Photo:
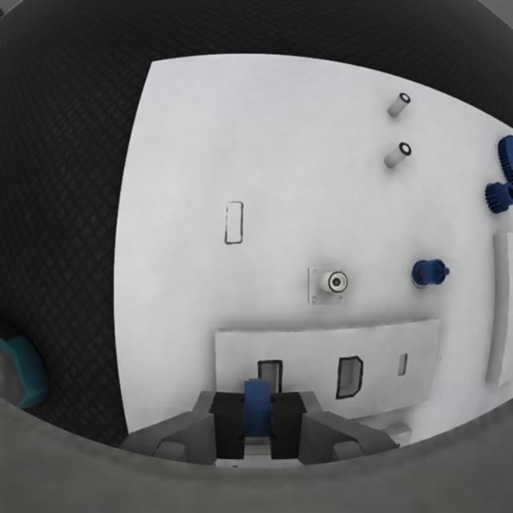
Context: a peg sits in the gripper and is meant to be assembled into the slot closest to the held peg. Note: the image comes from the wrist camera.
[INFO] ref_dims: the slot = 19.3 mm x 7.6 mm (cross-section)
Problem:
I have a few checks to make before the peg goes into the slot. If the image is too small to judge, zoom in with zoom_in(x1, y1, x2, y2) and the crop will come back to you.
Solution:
zoom_in(190, 340, 320, 470)
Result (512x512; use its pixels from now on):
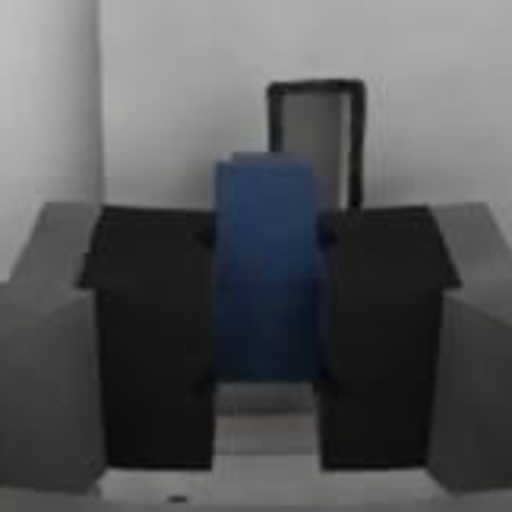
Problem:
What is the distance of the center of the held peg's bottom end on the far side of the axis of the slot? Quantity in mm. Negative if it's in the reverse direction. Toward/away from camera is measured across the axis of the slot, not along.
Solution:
+2.4
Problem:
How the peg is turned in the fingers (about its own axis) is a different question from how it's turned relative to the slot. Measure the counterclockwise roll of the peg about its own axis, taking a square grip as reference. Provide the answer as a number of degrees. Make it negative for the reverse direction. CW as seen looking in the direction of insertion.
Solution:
0
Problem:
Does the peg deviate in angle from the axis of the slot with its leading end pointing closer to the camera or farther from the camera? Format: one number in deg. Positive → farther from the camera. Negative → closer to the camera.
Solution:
+9
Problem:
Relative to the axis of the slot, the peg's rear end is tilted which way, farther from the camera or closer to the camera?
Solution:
Closer
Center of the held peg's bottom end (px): x=261, y=234
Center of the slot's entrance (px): x=316, y=172
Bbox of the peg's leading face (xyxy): [231, 152, 292, 311]
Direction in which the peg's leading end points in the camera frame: [-0.02, 0.23, 0.97]
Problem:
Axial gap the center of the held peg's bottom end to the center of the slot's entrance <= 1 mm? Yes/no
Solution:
No
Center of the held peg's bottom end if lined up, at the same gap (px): x=323, y=206
